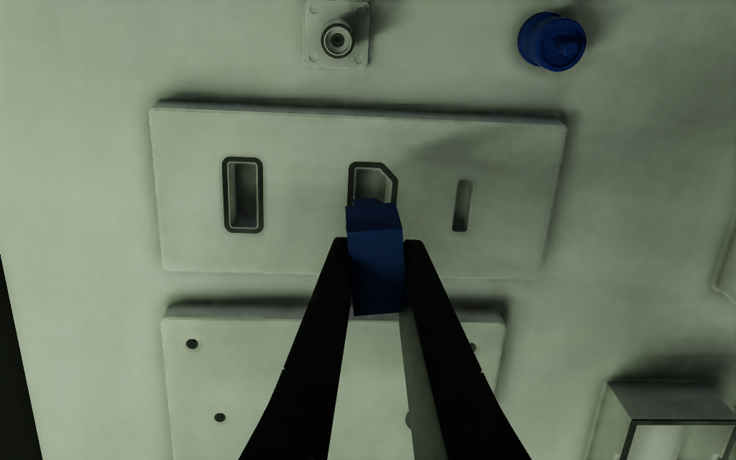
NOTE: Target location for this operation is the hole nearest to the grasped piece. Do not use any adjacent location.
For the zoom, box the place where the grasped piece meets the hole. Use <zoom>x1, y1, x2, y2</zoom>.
<zoom>270, 110, 450, 290</zoom>
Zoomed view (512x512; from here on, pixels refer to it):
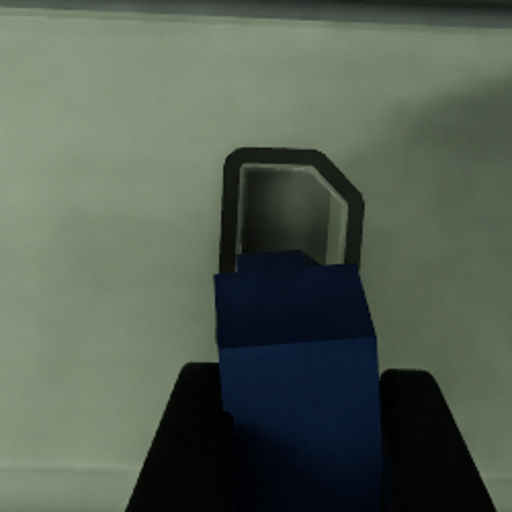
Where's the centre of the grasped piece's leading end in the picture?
(285, 335)
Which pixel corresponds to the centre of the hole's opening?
(290, 256)
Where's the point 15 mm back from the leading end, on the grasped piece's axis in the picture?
(296, 405)
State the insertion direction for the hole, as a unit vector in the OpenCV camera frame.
[-0.06, -0.40, 0.91]
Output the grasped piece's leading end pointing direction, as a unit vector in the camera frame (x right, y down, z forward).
[-0.06, -0.40, 0.92]
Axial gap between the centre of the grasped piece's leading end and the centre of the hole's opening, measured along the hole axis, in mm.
19.0 mm
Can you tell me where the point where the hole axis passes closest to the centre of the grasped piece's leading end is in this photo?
(303, 330)
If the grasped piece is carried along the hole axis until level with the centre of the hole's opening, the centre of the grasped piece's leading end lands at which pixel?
(273, 261)
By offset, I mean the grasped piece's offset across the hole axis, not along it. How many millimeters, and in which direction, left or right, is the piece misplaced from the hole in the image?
1.8 mm, left
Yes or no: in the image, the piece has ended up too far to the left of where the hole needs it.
Yes
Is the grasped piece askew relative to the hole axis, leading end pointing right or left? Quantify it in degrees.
0.2 degrees right
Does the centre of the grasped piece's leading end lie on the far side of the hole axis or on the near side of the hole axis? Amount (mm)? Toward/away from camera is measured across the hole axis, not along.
0.2 mm to the far side
